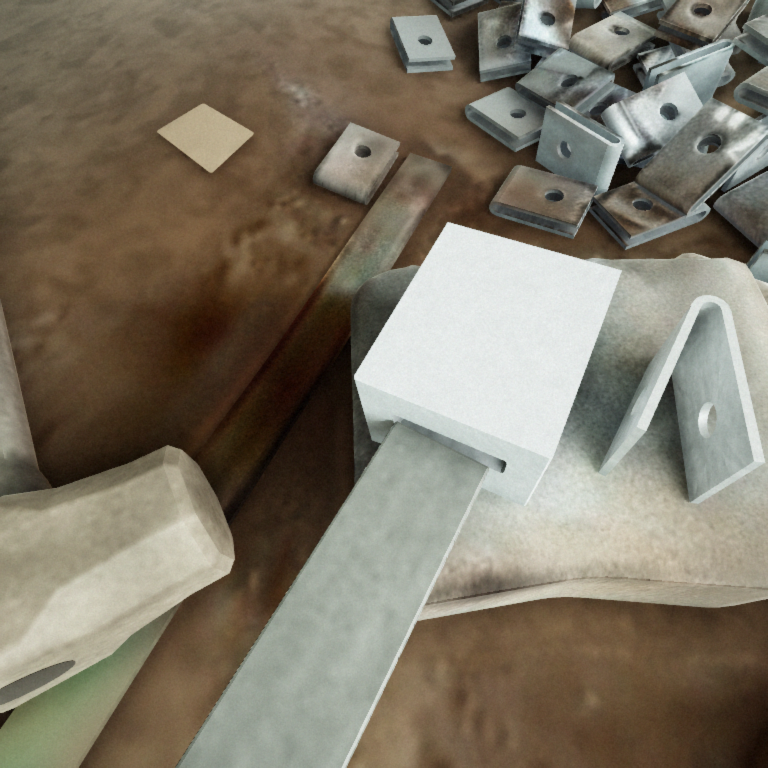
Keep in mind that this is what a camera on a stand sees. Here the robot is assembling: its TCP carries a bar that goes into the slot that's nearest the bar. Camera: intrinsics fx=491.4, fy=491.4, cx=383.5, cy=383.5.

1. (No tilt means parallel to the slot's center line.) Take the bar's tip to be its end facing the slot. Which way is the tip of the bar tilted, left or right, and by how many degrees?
Right, 3 degrees
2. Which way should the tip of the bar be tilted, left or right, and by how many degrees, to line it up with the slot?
Left, 3 degrees
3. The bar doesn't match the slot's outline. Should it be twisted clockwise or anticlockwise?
anticlockwise
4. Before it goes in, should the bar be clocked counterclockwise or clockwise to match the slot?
counterclockwise
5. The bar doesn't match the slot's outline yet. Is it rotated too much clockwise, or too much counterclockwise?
It's rotated too much clockwise.
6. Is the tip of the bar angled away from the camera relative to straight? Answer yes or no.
yes
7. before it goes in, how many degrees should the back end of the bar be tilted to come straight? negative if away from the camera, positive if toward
-6°
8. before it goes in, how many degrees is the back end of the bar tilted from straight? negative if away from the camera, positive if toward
+6°
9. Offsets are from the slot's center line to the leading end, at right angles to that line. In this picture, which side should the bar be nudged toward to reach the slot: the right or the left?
It should be nudged toward the right.
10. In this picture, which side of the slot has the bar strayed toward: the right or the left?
It has strayed toward the left.
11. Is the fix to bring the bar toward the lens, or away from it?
Toward the lens, 1 mm.
